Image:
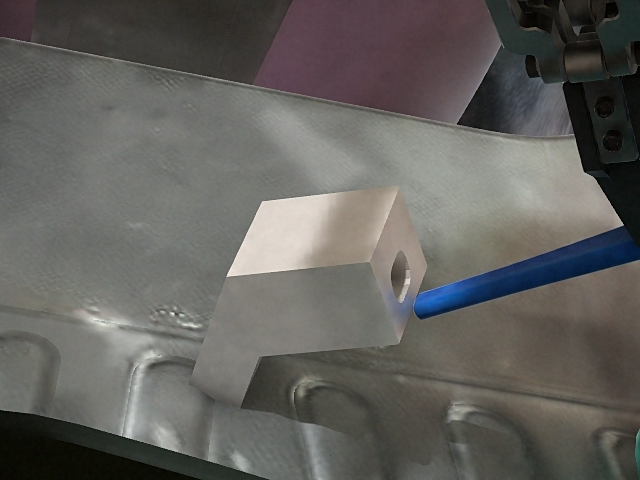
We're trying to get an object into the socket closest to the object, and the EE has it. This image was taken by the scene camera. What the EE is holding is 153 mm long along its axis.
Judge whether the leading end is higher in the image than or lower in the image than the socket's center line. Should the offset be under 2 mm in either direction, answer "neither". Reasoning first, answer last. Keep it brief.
Leading end at [416, 308], socket at [400, 276]
Gap along the axis ≈ 0.6 mm
Pushed straight in, it lands at [414, 308]
Its miss has a component of 33.2 px down in the image
Scale that way ≈ 3.53 px/mm
Offset = 33.2 / 3.53 = 9.4 mm
Answer: lower
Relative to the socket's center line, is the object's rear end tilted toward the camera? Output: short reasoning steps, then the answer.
If it were straight, the object would be seen about 70° from end-on
It's seen about 64° from end-on
Its rear end leans 70 - 64 = 6° toward the camera, so its leading end points away from the camera
Answer: yes
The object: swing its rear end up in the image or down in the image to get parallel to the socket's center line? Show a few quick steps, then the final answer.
Leading end at [416, 308]
50 mm back along its center line: [572, 259]
If it were straight, that would be at [585, 292]
The difference has a component of 33.8 px up in the image
At about 3.63 px/mm, that's 33.8 / 3.63 = 9.3 mm
Its rear end leans asin(9.3 / 50) = 11° that way, so its leading end points down in the image
Answer: down
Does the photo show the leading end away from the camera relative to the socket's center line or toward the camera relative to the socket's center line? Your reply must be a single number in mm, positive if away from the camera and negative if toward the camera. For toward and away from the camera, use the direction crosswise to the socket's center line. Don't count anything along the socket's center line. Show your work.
Leading end at [416, 308], socket at [400, 276]
Gap along the axis ≈ 0.6 mm
Pushed straight in, it lands at [414, 308]
Its miss has a component of 10.6 px away from the camera
Scale that way ≈ 1.24 px/mm
Offset = 10.6 / 1.24 = 8.5 mm
Answer: 8.5
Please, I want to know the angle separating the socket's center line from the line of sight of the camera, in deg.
69 degrees
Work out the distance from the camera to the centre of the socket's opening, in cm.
63.9 cm
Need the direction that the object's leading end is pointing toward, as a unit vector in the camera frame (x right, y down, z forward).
[-0.84, 0.28, 0.47]
